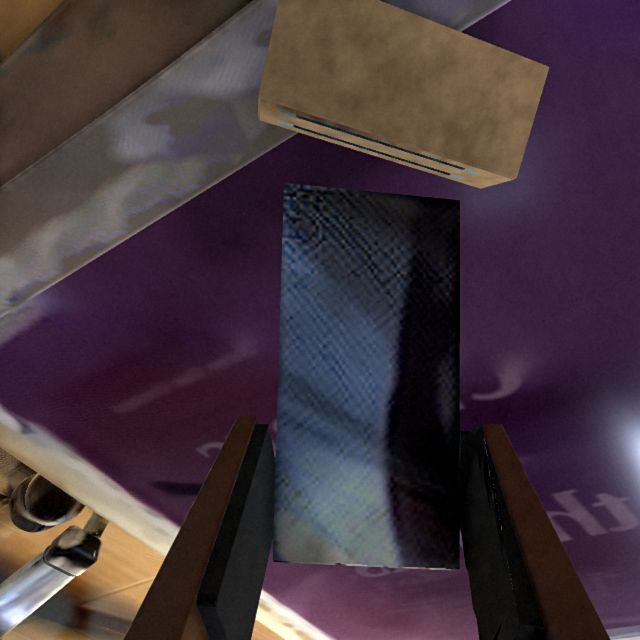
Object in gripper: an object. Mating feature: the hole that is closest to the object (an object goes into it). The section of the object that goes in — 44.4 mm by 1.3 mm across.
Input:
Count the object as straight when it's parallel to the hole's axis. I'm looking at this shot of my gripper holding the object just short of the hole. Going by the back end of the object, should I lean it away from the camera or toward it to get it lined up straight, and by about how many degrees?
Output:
Away from the camera, 16°

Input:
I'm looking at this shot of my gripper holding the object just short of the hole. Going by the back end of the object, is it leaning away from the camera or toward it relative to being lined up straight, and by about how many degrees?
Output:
Toward the camera, 16°

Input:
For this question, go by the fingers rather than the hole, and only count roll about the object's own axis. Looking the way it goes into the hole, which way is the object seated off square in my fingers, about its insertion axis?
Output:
Clockwise

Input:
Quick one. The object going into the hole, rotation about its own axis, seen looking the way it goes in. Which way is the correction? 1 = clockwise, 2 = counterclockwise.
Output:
1

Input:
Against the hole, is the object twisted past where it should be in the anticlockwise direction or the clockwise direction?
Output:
anticlockwise

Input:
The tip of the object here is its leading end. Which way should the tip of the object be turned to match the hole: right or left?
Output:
Right
